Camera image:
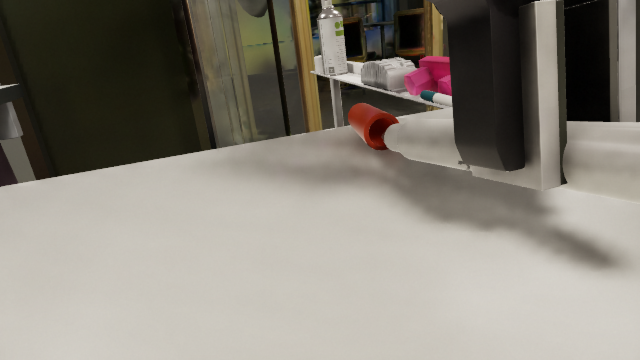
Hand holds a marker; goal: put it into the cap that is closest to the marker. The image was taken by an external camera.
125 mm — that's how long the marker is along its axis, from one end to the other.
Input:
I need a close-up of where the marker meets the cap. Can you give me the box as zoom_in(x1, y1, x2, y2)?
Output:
zoom_in(330, 100, 430, 200)
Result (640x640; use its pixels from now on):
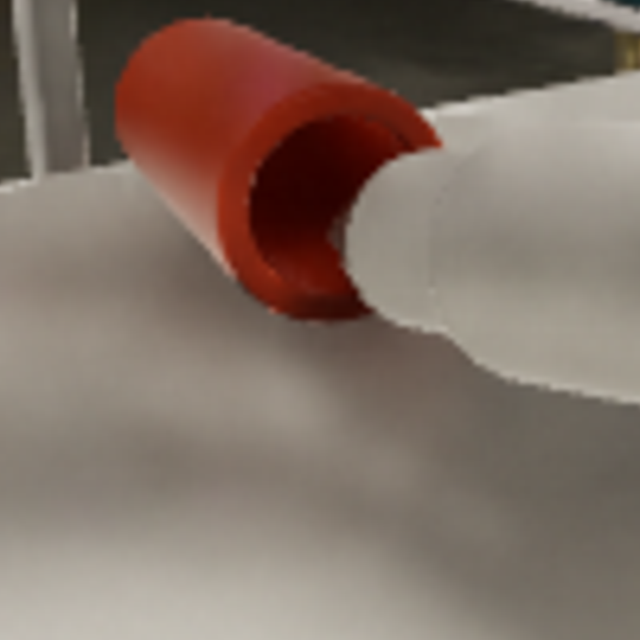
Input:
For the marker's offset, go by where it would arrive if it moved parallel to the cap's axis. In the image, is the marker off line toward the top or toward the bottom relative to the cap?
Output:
Toward the bottom
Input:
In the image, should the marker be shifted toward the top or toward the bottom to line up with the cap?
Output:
Toward the top
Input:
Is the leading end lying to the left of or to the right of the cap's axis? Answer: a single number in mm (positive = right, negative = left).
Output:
0
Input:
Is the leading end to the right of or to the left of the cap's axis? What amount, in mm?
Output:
0 mm
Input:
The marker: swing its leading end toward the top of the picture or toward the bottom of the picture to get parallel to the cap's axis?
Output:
Up
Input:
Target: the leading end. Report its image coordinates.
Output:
(335, 230)
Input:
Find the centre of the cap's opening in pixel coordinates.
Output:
(338, 206)
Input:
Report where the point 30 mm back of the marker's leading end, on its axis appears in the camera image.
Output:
(576, 255)
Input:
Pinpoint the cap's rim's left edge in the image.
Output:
(250, 209)
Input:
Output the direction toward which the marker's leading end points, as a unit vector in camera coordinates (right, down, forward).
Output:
[-0.31, -0.15, 0.94]
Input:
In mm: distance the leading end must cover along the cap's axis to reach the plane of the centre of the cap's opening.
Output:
0 mm
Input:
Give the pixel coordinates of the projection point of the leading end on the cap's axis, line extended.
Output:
(339, 207)
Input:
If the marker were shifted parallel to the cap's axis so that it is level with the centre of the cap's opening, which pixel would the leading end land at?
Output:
(334, 229)
